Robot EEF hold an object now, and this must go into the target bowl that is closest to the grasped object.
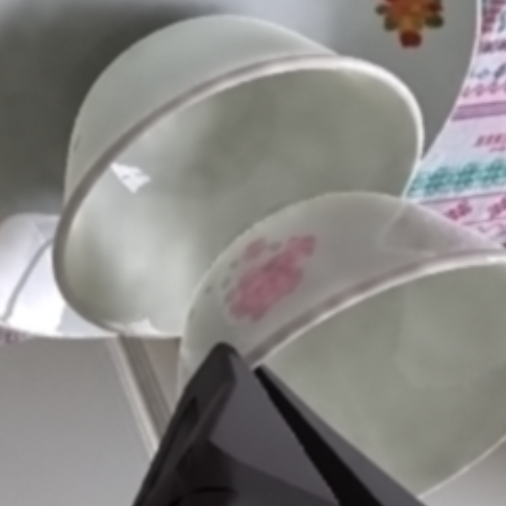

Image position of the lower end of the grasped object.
(293, 266)
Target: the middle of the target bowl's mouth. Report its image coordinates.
(249, 218)
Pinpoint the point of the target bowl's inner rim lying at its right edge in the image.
(415, 127)
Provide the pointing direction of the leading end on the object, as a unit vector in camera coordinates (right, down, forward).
[-0.36, -0.66, 0.66]
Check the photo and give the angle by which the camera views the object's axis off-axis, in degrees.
53°
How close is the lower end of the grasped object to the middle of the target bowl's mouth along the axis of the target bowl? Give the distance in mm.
11 mm
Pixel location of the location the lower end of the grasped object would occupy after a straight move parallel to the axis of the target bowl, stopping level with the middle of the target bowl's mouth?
(277, 236)
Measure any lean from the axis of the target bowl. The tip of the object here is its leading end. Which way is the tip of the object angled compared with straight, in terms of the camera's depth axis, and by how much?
Away from the camera, 7°
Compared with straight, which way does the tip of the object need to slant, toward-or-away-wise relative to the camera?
Toward the camera
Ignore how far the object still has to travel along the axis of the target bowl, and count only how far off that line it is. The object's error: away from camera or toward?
Away from the camera.
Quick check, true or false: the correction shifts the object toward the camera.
True
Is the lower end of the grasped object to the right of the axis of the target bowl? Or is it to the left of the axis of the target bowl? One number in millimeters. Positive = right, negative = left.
4
